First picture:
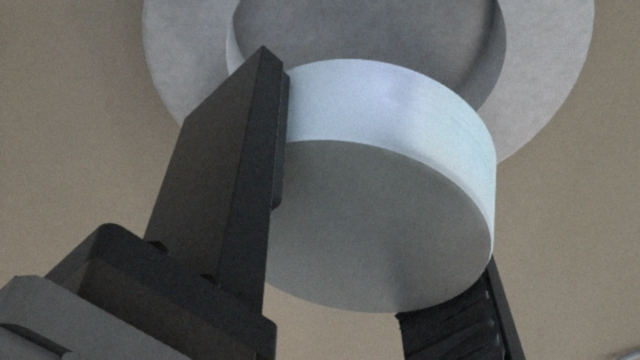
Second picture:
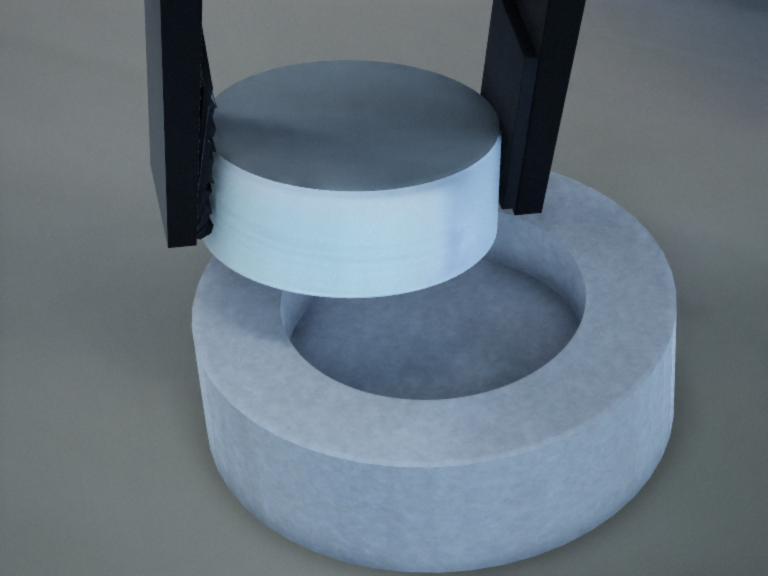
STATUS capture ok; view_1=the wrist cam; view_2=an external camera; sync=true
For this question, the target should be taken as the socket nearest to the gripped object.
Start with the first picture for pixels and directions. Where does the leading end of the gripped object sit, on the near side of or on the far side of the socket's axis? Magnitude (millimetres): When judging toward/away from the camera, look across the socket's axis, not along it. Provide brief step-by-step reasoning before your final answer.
The first picture: leading end at (362, 161), socket at (364, 63)
The second picture: leading end at (348, 223), socket at (432, 297)
Let g be the gap along the axis, d the offset away from the first picture's camera, and s the offset to the right in the first picture
s ≈ -1.9 mm
In the first picture it looks 25.8 mm out along the axis: 0.61 g + 0.79 d + 0.01 s = 25.8
In the second picture it looks -18.6 mm across the axis (right is positive): -0.88 d - 0.48 s = -18.6
Solving: g = 13.6 mm, d = 22.2 mm
So: Far side, 22.2 mm
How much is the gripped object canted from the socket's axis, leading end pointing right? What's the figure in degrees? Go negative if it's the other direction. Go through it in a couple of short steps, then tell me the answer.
Leading end at (362, 161)
20 mm back along its center line: (351, 219)
If it were straight, that would be at (365, 219)
The difference has a component of 14.2 px left
At about 4.04 px/mm, that's 14.2 / 4.04 = 3.5 mm
Its tail end leans asin(3.5 / 20) = 10° that way, so its leading end points right
So: 10
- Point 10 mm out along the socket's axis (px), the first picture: (366, 88)
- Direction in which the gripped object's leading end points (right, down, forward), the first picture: [0.18, -0.74, 0.64]
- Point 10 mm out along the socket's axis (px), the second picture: (430, 263)
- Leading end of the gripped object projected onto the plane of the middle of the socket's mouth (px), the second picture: (352, 268)
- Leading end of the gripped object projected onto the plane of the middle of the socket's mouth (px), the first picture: (360, 126)
